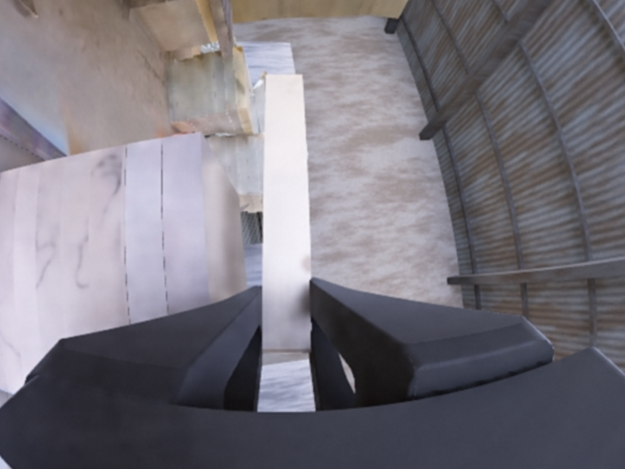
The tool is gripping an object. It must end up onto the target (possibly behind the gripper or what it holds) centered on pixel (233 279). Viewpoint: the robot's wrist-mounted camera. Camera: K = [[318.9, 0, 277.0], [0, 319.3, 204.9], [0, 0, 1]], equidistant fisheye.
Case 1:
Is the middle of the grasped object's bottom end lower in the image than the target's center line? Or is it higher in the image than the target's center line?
Higher
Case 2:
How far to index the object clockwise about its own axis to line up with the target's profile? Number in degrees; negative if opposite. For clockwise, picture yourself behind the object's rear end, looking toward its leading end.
-7.5
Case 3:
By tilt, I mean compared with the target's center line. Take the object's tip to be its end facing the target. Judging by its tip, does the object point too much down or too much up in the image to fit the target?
up
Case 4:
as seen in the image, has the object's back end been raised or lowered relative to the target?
it's been lowered.
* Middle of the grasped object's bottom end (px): [269, 235]
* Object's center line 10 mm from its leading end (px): [290, 235]
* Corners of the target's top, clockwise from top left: [199, 128], [239, 196], [255, 357], [227, 434]
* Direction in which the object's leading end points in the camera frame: [-1.00, 0.01, 0.01]
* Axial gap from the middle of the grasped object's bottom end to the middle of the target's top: 19 mm
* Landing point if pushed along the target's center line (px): [229, 239]
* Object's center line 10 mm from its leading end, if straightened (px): [290, 233]
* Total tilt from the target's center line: 5.7°
